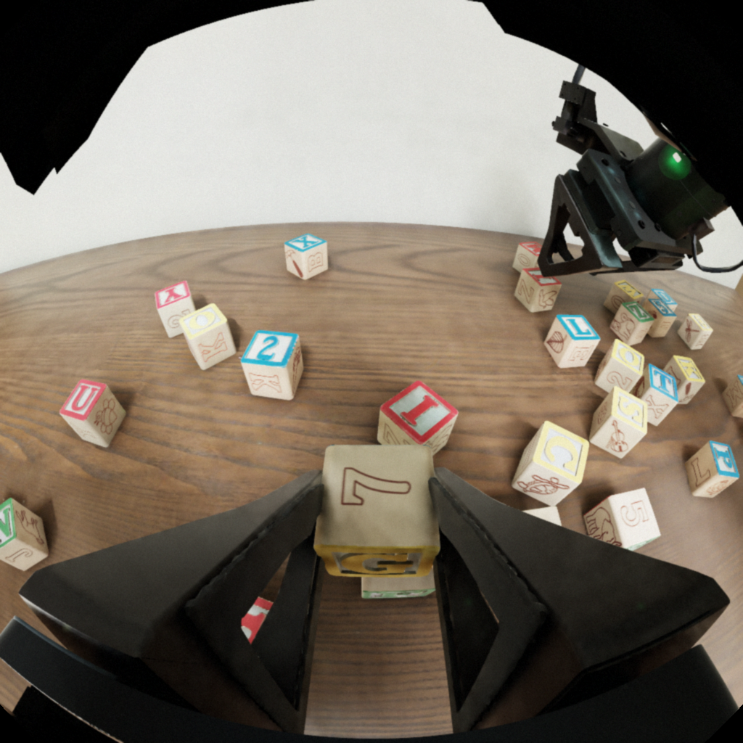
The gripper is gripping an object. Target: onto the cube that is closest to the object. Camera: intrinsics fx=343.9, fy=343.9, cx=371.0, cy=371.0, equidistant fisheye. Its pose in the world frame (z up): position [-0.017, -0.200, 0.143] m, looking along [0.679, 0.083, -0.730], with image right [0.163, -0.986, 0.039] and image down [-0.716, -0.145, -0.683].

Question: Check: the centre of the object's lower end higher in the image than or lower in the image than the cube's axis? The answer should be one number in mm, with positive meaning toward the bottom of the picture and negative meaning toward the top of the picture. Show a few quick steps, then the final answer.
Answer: Lower end at [379, 533], cube at [400, 555]
Gap along the axis ≈ 27.4 mm
Pushed straight on, it lands at [375, 552]
Its miss has a component of 3.2 px toward the top of the picture
Scale that way ≈ 2.35 px/mm
Offset = 3.2 / 2.35 = 1.4 mm
Answer: -1.4
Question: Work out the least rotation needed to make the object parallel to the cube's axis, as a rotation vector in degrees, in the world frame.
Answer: [5, -4, 0]
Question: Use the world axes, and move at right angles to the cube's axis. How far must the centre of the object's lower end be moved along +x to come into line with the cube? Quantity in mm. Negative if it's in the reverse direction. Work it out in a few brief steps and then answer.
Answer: Move right ≈ 9.7 mm, along [0.16, -0.99, 0.00]
Move toward the bottom of the picture ≈ 1.4 mm, along [-0.99, -0.16, 0.00]
x: 9.7 × 0.16 + 1.4 × -0.99 = 0.2 mm
Answer: 0.2
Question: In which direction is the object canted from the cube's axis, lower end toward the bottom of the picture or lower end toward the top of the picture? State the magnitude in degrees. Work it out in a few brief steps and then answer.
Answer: Lower end at [379, 533]
30 mm back along its center line: [377, 492]
If it were straight, that would be at [386, 501]
The difference has a component of 8.8 px toward the top of the picture
At about 3.62 px/mm, that's 8.8 / 3.62 = 2.4 mm
Its upper end leans asin(2.4 / 30) = 5° that way, so its lower end points toward the bottom of the picture
Answer: 5° down
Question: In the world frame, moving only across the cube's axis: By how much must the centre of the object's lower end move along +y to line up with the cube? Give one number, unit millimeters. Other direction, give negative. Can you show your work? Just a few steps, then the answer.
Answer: Move right ≈ 9.7 mm, along [0.16, -0.99, 0.00]
Move toward the bottom of the picture ≈ 1.4 mm, along [-0.99, -0.16, 0.00]
y: 9.7 × -0.99 + 1.4 × -0.16 = -9.8 mm
Answer: -9.8
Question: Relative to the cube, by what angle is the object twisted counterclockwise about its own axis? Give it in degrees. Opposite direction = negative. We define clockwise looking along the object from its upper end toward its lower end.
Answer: -2
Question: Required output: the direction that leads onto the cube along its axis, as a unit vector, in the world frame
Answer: [0.00, 0.00, -1.00]
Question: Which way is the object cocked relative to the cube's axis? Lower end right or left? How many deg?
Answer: 4° right
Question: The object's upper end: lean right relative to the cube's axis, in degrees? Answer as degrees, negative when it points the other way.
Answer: -4
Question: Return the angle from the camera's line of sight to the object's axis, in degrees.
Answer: 21
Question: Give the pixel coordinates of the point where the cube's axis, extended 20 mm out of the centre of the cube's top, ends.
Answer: [406, 542]
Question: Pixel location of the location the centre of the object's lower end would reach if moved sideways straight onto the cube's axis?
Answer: [409, 537]
